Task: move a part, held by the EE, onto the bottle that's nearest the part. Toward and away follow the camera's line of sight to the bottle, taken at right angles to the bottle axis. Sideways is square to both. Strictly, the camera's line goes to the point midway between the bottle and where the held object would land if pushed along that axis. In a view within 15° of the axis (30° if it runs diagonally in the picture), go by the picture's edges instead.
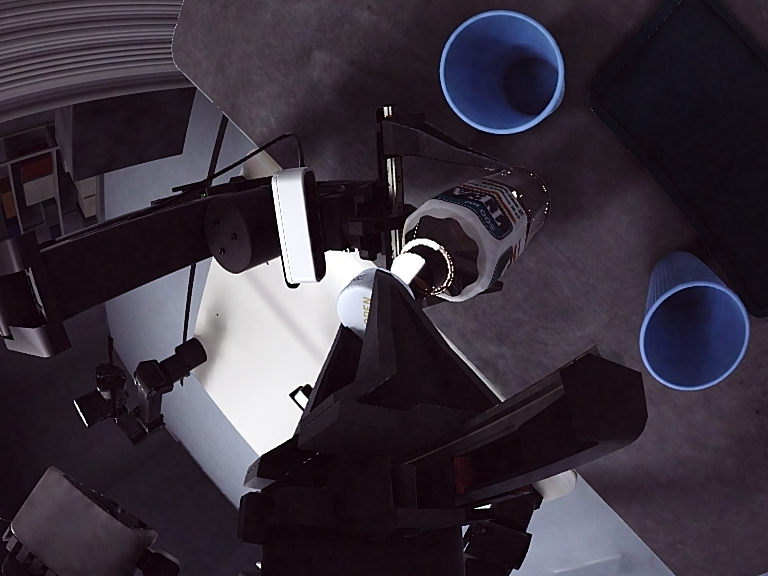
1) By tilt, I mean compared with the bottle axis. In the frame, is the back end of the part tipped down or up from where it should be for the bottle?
down
